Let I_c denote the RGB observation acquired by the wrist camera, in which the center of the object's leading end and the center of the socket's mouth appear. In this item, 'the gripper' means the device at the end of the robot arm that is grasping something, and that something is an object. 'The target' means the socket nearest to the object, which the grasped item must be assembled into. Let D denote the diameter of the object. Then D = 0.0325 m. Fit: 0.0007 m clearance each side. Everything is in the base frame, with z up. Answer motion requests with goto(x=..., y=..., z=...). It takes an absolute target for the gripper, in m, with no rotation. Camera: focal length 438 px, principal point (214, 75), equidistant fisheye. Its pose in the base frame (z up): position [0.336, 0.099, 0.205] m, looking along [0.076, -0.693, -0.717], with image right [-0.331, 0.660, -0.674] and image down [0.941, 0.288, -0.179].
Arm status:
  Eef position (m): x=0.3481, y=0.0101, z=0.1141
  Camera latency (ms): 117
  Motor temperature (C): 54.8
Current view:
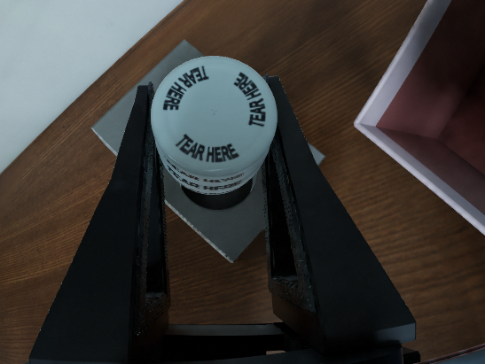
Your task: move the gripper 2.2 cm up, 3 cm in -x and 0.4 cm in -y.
goto(x=0.3181, y=0.0061, z=0.1361)
